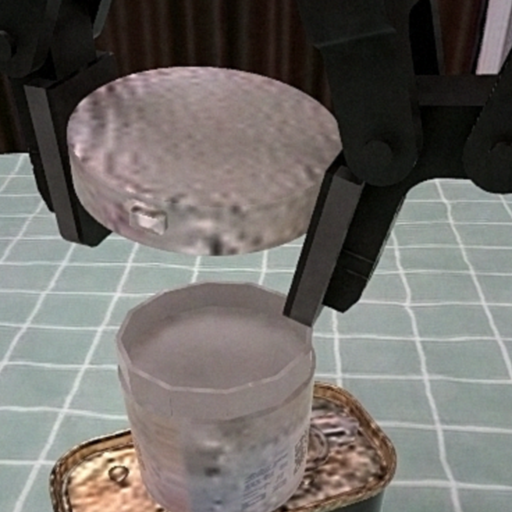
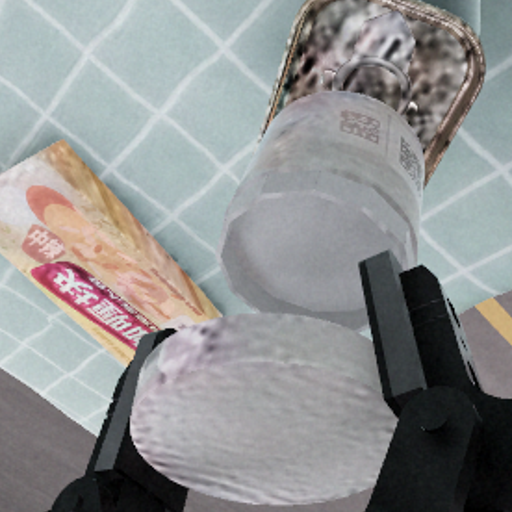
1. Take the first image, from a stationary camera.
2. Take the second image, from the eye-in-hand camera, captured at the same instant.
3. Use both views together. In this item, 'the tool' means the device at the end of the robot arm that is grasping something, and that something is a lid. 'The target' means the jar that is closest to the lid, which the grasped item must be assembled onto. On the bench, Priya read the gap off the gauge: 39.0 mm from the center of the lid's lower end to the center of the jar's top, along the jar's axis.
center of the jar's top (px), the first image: [215, 330]
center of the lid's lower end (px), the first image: [206, 174]
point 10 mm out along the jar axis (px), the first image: [213, 295]
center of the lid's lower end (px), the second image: [272, 397]
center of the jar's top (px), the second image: [311, 270]
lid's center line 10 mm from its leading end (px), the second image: [270, 441]
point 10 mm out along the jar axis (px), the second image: [302, 299]
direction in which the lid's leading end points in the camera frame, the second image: [0.04, -0.74, 0.68]
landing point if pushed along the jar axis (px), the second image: [309, 268]
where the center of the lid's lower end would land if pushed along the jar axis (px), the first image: [216, 328]
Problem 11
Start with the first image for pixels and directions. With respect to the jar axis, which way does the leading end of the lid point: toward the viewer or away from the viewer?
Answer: away
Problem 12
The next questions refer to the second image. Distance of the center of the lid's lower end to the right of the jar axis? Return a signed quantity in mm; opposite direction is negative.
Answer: -0.4
